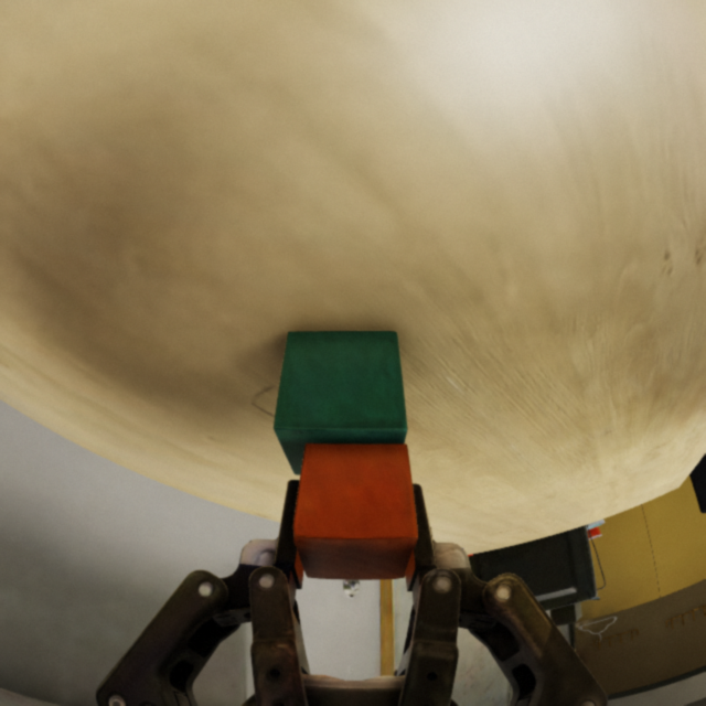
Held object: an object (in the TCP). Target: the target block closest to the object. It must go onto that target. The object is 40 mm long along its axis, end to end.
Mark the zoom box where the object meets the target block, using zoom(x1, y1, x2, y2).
zoom(220, 300, 510, 590)
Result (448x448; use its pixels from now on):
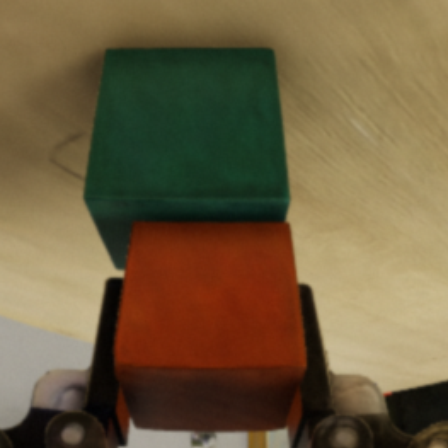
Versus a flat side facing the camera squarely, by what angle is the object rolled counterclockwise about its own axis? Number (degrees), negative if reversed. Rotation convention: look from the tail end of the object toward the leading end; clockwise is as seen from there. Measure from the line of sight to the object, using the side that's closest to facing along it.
+1
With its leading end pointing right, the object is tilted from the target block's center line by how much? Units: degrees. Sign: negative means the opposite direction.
+1
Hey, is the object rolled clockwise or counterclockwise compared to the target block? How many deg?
0 deg
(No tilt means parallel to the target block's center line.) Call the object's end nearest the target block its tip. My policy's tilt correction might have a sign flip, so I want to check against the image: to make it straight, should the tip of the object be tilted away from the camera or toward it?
The tip should be tilted toward the camera.
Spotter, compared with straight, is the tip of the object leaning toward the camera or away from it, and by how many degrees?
Away from the camera, 17°
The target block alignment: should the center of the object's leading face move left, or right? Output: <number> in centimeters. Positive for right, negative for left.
-0.59
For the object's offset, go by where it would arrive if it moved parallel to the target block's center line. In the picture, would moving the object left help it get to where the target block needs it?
Yes
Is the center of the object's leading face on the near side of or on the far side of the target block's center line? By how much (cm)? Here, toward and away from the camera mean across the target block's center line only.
0.04 cm to the near side
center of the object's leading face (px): (211, 269)
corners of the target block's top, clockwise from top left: (80, 200), (292, 201), (273, 273), (114, 271)
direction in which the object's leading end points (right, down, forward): [0.02, -0.54, 0.84]
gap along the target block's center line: 0.76 cm
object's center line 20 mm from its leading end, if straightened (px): (211, 341)
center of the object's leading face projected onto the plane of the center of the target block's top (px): (211, 243)
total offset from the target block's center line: 0.59 cm
